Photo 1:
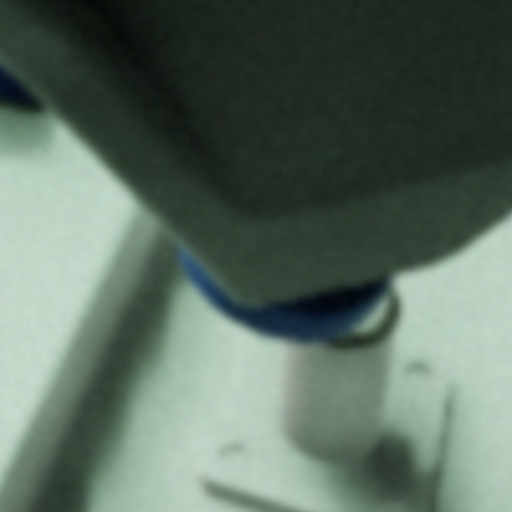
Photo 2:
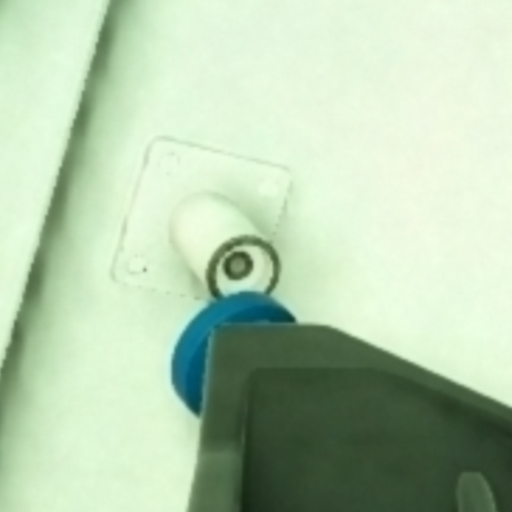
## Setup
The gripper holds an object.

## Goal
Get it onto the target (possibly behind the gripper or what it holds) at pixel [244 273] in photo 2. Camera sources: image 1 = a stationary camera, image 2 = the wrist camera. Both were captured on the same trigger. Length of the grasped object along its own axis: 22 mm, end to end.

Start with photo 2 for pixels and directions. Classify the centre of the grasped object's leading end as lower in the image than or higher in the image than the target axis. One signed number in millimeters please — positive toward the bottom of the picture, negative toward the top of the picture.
3.9
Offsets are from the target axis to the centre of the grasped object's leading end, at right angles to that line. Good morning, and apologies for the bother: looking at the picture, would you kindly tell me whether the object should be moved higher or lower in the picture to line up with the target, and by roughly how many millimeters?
Higher, by 3.9 mm
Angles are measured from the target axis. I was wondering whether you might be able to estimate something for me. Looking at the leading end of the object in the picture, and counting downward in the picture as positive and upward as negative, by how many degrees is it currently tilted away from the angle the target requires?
-8°
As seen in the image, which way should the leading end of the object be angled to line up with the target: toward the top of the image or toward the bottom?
bottom
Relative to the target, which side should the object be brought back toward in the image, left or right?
Right
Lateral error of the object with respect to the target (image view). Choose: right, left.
Left
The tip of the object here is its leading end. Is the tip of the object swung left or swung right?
It's swung left.
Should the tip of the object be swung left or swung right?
It should be swung right.
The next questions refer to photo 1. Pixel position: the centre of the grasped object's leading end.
(280, 244)
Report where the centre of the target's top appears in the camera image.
(341, 296)
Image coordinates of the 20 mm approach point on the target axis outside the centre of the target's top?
(361, 88)
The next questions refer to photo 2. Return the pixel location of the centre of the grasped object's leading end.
(229, 350)
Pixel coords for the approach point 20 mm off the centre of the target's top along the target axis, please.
(306, 344)
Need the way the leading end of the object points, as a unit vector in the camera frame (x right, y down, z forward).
[-0.56, -0.51, 0.65]
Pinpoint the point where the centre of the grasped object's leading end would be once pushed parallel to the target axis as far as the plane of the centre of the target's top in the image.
(200, 313)
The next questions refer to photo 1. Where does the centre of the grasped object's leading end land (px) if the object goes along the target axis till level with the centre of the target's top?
(276, 342)
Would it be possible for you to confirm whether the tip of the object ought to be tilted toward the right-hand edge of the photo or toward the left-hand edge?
It ought to be tilted toward the right-hand edge.
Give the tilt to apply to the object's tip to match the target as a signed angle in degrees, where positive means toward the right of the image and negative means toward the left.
+12°
